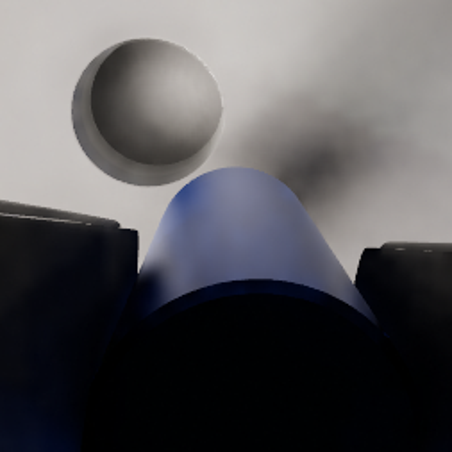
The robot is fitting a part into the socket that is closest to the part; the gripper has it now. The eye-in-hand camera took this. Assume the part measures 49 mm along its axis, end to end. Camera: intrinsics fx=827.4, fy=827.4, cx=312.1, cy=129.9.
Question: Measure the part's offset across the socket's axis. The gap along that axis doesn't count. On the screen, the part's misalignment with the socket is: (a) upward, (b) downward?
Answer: (b) downward
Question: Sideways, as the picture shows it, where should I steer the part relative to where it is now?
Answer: Further left
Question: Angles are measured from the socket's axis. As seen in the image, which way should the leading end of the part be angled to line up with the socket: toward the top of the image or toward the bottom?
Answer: top
